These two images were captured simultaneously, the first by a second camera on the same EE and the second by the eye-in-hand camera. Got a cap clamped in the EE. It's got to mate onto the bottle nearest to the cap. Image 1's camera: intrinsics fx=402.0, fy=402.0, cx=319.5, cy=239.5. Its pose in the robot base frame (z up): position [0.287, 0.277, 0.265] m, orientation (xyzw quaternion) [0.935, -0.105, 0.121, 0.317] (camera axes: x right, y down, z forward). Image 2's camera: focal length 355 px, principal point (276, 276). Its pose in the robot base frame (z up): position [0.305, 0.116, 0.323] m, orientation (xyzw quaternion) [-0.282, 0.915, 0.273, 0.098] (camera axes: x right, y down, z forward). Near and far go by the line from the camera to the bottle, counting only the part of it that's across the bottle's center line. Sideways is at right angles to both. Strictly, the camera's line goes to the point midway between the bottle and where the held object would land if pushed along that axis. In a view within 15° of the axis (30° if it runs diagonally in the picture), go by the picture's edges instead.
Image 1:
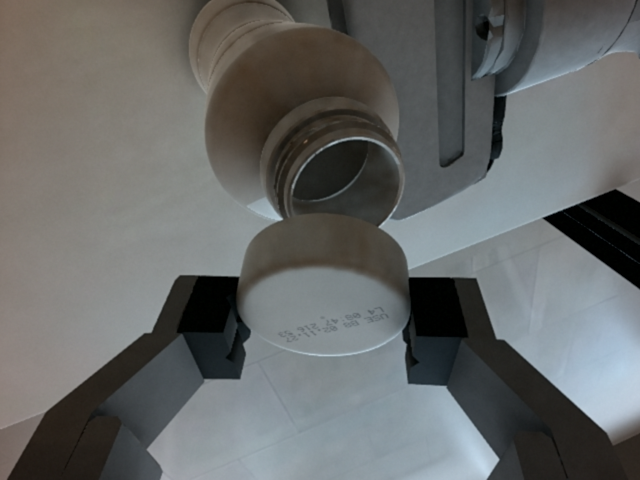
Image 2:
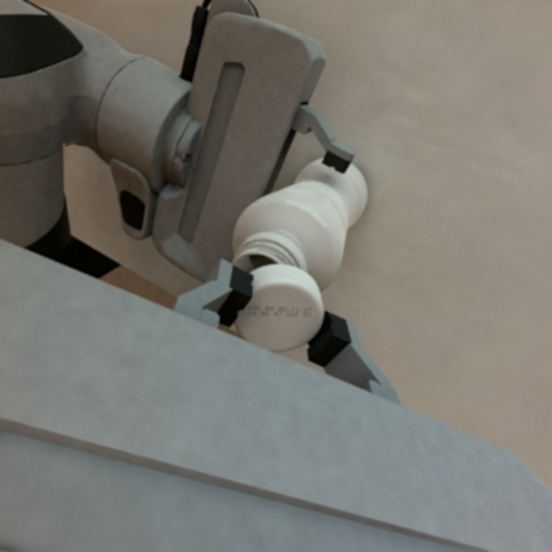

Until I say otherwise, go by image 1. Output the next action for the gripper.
Swing the cap's back end 23° right, pivoting on its leading end. Move the cap 15 mm right and 4 mm closer to the camera. Then slide it straight on.
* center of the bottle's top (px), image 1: (348, 194)
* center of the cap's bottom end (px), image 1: (325, 270)
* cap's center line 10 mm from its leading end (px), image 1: (323, 306)
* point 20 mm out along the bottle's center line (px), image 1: (379, 237)
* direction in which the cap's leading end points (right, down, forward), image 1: [0.06, -0.73, 0.68]
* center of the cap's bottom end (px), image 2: (277, 301)
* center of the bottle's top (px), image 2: (259, 282)
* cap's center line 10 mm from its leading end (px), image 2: (278, 315)
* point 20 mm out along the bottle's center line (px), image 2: (242, 302)
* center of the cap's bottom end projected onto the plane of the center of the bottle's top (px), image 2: (288, 284)
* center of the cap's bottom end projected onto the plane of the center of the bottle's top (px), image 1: (307, 233)
